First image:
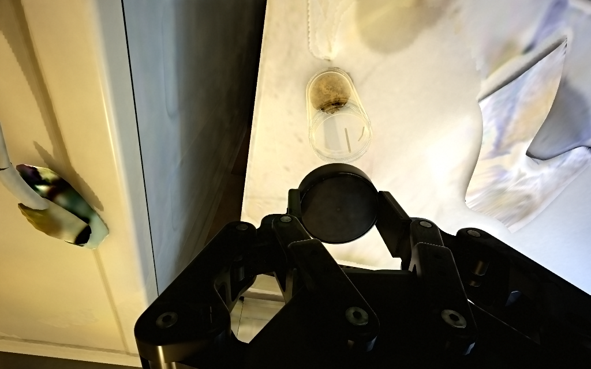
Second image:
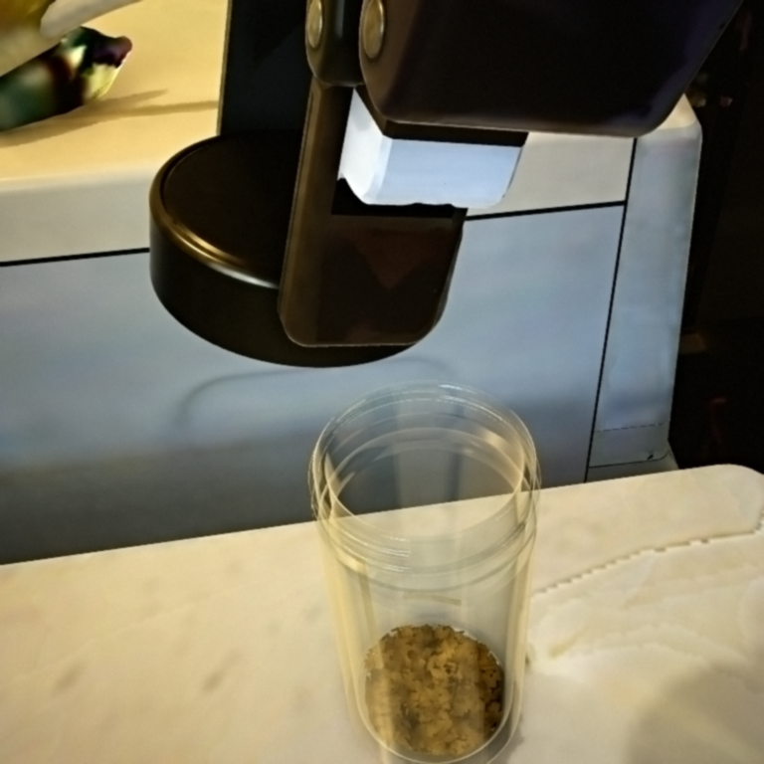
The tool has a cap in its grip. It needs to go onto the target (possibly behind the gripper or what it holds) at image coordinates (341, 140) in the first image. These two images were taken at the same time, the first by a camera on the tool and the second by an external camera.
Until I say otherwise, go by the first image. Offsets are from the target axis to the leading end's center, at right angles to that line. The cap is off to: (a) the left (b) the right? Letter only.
a

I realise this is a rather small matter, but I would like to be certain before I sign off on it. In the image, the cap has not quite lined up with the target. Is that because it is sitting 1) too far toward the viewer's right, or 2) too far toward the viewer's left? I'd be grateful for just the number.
2

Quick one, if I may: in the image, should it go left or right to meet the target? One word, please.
right

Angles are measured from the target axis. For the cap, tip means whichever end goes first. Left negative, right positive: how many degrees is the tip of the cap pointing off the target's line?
-5°

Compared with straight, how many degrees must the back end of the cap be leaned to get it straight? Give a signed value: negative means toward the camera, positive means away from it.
+11°

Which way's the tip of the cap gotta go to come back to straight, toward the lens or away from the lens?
Toward

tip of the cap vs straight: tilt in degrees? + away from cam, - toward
+11°

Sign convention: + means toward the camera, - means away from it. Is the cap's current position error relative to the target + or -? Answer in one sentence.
The error is -.
